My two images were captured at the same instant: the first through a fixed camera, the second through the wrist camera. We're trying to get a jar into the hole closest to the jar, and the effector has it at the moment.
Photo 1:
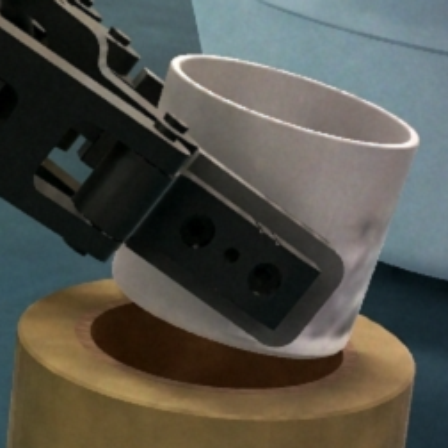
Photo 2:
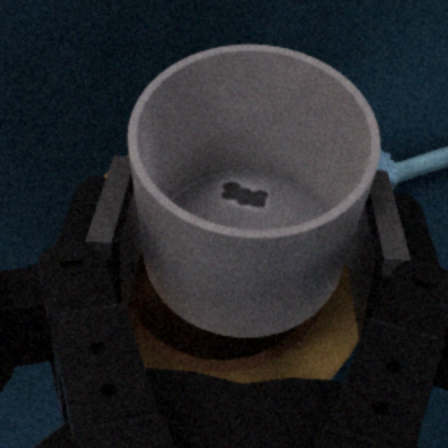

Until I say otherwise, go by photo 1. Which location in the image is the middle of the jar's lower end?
(226,312)

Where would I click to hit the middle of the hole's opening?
(216,341)

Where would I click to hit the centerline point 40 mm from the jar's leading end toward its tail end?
(288,122)

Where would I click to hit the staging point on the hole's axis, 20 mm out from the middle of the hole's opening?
(227,246)

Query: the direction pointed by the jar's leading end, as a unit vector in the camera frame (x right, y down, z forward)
[-0.29, 0.92, 0.25]

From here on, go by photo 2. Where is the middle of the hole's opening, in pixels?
(219,262)

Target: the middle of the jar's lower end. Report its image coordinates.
(242,252)

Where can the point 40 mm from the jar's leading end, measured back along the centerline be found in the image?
(252,147)

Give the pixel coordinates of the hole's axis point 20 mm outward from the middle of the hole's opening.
(222,233)

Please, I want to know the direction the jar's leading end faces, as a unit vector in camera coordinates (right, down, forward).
[0.00, 0.54, 0.84]

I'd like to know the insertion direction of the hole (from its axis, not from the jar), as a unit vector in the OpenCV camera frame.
[0.00, 0.36, 0.93]

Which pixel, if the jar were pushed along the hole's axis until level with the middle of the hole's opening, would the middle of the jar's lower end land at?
(241,263)

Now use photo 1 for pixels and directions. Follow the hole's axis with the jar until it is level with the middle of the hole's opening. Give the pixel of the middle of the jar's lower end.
(222,351)

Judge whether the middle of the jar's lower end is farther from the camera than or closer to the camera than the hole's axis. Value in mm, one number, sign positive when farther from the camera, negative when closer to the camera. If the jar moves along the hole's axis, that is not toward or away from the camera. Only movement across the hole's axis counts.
-5.2

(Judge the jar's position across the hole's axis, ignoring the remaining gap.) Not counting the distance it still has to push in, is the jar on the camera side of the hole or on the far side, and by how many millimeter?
On the camera side, 5.2 mm.

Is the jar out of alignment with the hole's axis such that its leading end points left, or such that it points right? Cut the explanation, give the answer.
left

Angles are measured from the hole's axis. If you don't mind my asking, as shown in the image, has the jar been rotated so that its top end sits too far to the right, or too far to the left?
Its top end sits 11° too far to the right.

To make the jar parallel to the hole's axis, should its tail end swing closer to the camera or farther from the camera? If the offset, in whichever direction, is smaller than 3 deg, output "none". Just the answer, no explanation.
closer

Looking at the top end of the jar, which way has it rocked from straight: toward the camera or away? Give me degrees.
Away from the camera, 4°

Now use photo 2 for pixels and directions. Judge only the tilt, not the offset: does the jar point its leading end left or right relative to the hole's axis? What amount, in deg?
right, 2 deg

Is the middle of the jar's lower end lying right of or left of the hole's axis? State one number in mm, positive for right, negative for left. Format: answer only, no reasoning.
5.3
